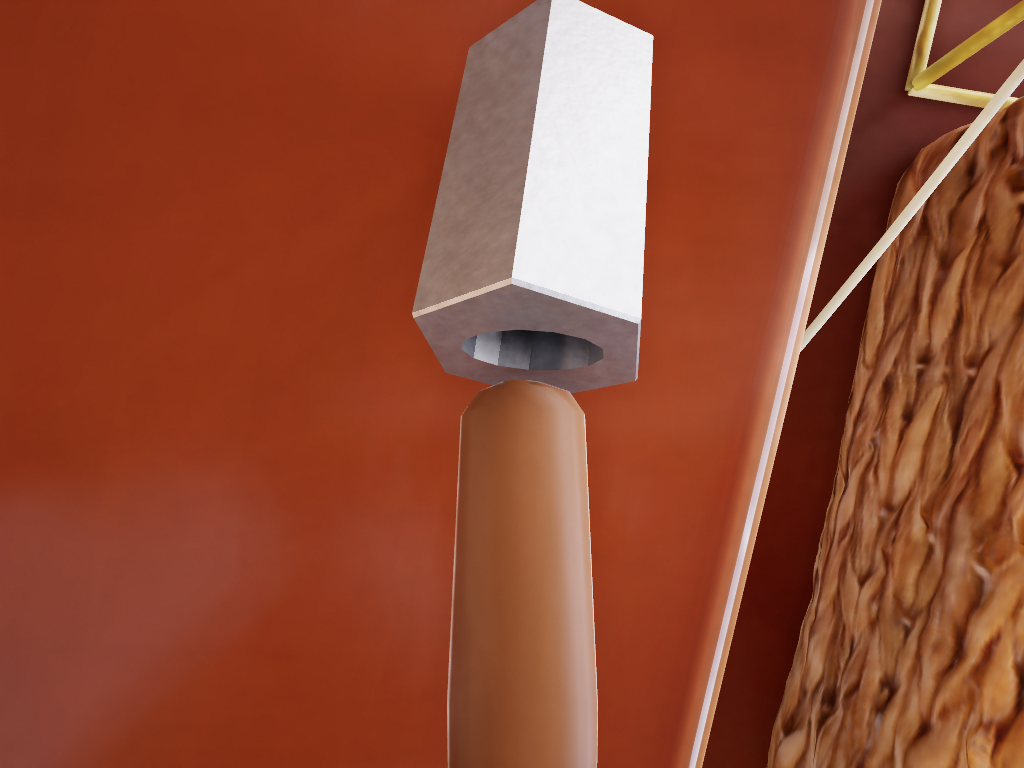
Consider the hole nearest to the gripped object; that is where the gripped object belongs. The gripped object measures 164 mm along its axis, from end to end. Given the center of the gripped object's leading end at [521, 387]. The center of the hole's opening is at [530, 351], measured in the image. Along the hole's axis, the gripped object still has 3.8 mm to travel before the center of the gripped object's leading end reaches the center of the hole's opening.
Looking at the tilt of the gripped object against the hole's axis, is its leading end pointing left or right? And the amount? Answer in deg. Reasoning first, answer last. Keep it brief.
Leading end at [521, 387]
30 mm back along its center line: [520, 623]
If it were straight, that would be at [491, 625]
The difference has a component of 29.5 px right
At about 8.36 px/mm, that's 29.5 / 8.36 = 3.5 mm
Its rear end leans asin(3.5 / 30) = 7° that way, so its leading end points left
Answer: Left, 7°

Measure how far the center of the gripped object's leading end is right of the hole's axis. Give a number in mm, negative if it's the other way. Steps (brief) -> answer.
Leading end at [521, 387], hole at [530, 351]
Gap along the axis ≈ 3.8 mm
Pushed straight in, it lands at [524, 362]
Its miss has a component of 4.2 px left
Scale that way ≈ 7.45 px/mm
Offset = 4.2 / 7.45 = 0.6 mm
Answer: -0.6

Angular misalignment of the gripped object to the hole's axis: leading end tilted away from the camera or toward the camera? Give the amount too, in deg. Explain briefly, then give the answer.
If it were straight, the gripped object would be seen about 67° from end-on
It's seen about 79° from end-on
Its rear end leans 79 - 67 = 12° away from the camera, so its leading end points toward the camera
Answer: Toward, 12°

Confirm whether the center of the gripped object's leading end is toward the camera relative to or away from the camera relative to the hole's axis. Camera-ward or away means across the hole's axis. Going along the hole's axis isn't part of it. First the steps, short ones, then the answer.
Leading end at [521, 387], hole at [530, 351]
Gap along the axis ≈ 3.8 mm
Pushed straight in, it lands at [524, 362]
Its miss has a component of 11.5 px away from the camera
Scale that way ≈ 3.3 px/mm
Offset = 11.5 / 3.3 = 3.5 mm
Answer: Away

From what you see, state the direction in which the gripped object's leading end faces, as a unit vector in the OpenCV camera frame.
[0.01, -0.98, 0.20]
